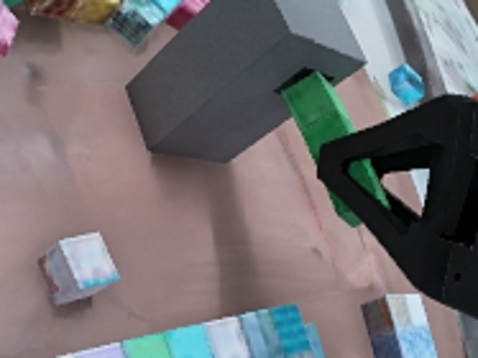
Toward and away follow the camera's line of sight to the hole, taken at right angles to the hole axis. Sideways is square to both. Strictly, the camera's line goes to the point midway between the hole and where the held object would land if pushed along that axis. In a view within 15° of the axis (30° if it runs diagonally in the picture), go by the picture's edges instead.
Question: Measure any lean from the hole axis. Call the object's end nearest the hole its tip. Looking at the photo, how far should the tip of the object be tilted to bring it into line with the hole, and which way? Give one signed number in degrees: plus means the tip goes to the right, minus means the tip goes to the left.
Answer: 4°
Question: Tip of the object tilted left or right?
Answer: Left
